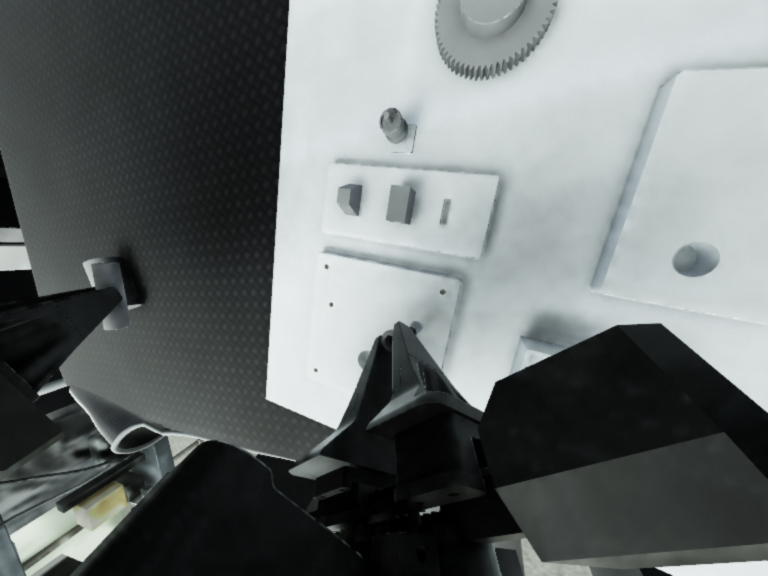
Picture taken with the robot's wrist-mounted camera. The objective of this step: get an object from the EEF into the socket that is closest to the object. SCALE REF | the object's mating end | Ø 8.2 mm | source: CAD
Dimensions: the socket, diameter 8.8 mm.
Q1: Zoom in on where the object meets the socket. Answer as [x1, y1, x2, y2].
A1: [380, 270, 480, 370]
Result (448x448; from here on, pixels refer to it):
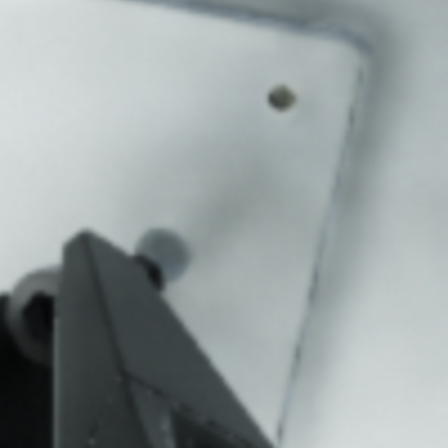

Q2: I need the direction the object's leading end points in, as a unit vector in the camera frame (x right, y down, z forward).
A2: [0.55, -0.03, 0.84]

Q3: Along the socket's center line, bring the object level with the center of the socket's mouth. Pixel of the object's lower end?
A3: (150, 266)

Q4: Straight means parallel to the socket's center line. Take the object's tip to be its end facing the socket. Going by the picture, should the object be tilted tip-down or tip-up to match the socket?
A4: tip-up

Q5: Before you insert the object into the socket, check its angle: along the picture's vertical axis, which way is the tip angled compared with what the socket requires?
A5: Down

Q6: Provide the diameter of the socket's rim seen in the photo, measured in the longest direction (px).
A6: 57 px

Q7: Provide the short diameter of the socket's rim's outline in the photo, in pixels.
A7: 52 px

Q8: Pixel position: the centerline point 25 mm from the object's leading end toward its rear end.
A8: (56, 314)

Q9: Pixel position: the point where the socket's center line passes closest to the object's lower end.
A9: (152, 269)

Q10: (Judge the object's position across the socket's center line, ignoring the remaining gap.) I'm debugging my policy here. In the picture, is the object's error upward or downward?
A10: Downward

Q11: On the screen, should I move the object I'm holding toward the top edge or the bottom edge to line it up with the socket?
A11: top

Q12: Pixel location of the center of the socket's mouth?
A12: (161, 255)

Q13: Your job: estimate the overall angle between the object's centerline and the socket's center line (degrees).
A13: 15 degrees
